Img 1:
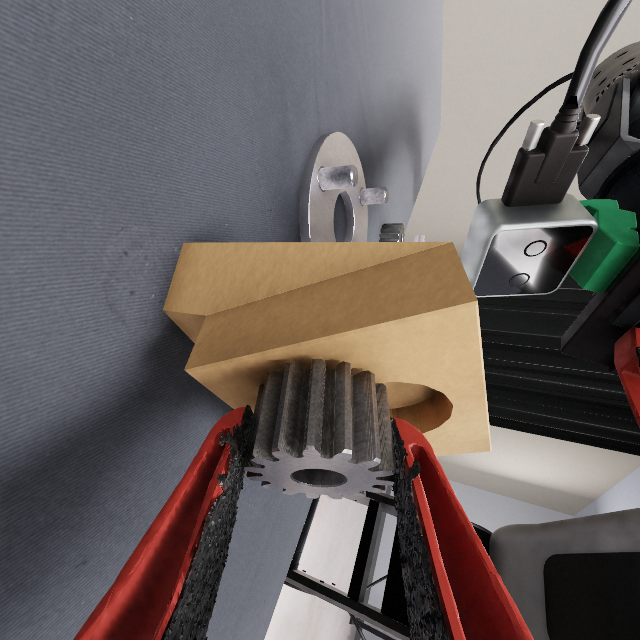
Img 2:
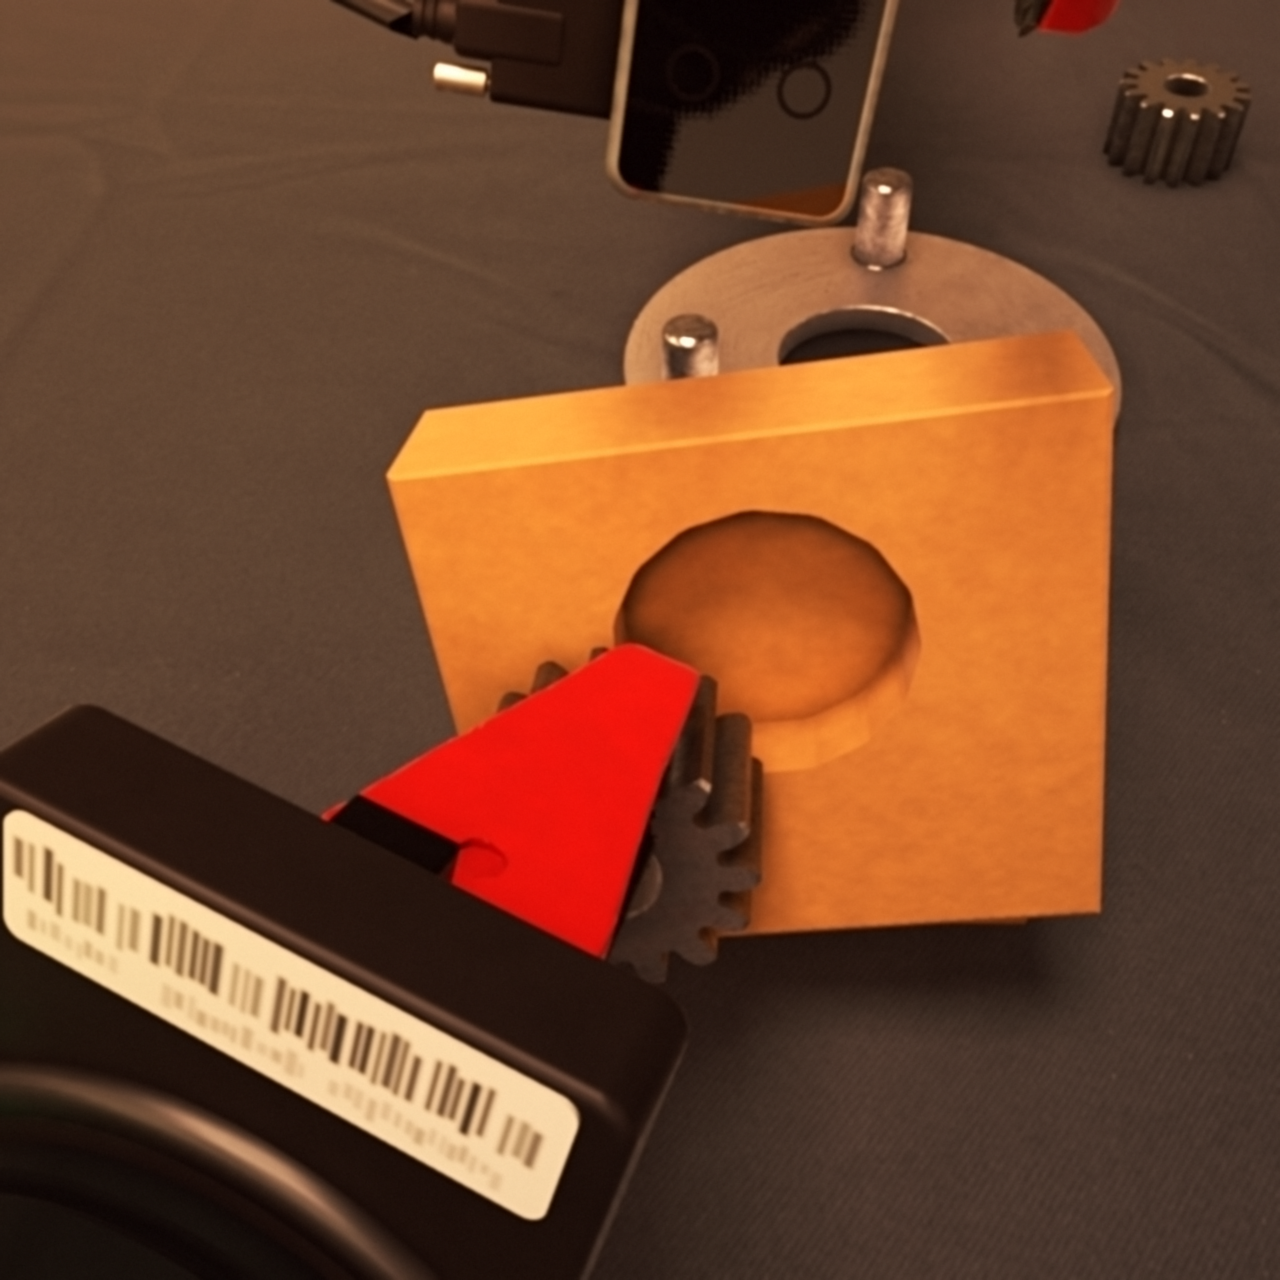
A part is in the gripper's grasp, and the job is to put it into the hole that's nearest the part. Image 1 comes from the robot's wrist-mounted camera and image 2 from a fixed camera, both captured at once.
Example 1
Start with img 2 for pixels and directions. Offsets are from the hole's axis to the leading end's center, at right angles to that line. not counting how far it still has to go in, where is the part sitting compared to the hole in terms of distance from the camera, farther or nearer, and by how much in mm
farther, 21 mm
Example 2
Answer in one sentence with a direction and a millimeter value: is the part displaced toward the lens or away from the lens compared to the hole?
It is displaced 21 mm away from the lens.
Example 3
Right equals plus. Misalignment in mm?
-19 mm
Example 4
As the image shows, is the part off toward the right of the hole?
No
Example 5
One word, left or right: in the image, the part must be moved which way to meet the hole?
right
